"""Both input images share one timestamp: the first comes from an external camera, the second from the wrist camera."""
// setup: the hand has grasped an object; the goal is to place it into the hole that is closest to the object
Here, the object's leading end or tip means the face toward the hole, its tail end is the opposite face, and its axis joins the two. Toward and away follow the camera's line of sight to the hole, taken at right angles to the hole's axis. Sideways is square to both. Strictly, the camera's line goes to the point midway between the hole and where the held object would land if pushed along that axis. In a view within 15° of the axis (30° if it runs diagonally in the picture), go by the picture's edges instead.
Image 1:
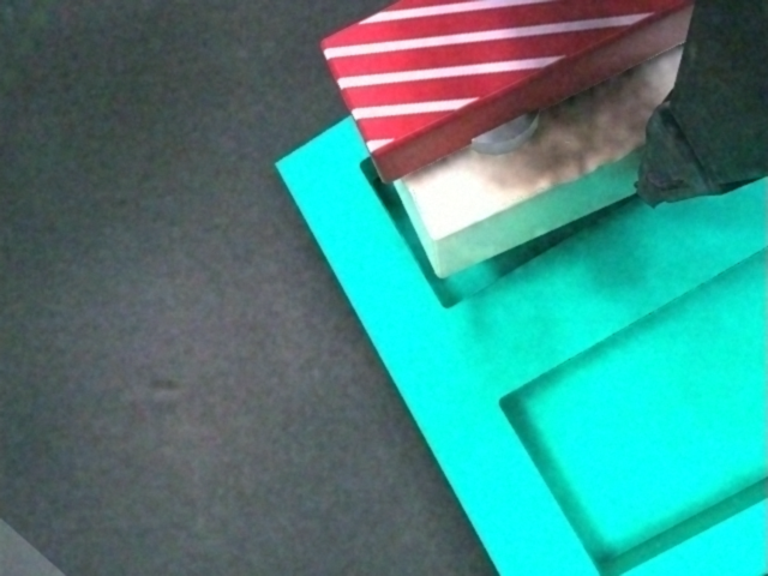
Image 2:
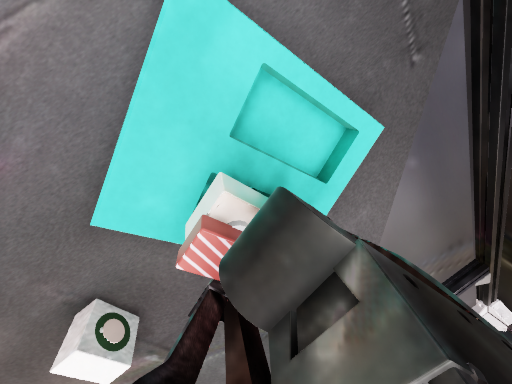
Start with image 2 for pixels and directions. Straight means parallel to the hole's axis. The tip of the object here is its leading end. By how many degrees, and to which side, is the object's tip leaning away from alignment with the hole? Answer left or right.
7 degrees, right
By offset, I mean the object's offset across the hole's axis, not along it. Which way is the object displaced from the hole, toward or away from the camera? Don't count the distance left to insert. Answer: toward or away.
toward
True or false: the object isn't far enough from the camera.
True
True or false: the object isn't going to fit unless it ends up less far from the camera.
False
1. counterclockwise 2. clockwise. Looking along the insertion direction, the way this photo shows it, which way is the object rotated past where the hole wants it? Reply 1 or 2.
2
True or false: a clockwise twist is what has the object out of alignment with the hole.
True
